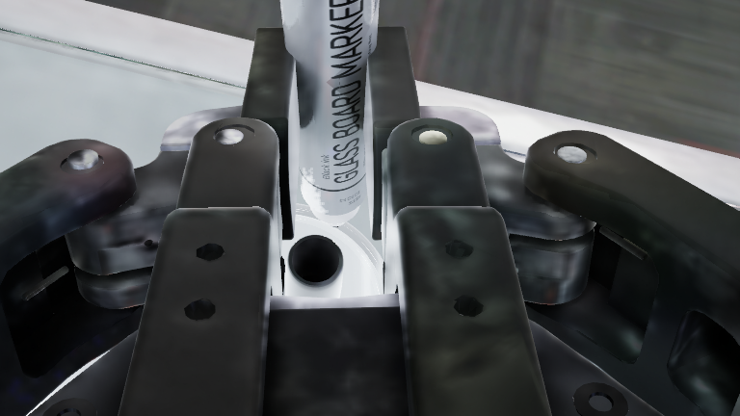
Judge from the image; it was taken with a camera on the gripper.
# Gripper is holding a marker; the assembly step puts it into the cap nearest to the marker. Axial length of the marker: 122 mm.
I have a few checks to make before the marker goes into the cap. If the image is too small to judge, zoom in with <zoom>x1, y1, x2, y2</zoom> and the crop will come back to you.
<zoom>250, 170, 420, 340</zoom>
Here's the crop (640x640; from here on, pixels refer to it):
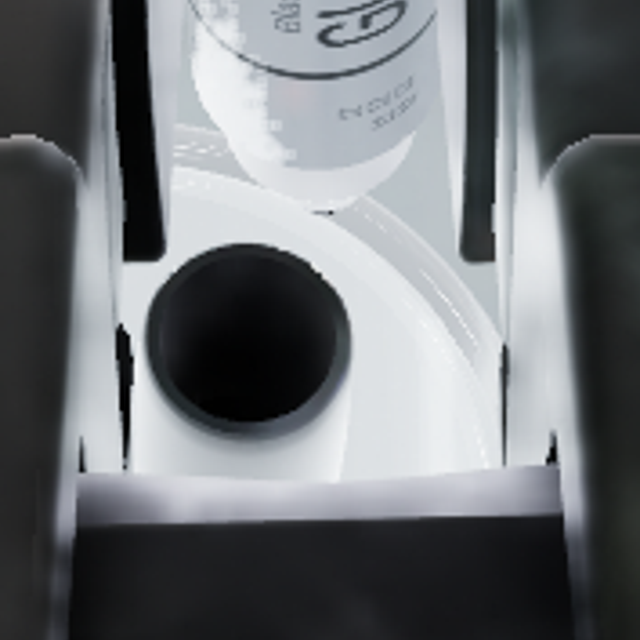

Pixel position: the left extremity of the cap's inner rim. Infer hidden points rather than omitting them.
[159, 326]

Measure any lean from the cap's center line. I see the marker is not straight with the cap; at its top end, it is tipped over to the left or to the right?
It is tipped to the left.

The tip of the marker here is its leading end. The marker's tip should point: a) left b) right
a

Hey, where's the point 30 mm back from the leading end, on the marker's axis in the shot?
[317, 11]

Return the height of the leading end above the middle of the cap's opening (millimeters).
27.6 mm

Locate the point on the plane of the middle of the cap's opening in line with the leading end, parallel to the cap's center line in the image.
[300, 344]

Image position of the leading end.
[322, 205]

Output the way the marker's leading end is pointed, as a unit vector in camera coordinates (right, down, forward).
[-0.03, 0.40, 0.92]

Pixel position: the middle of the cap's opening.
[247, 338]
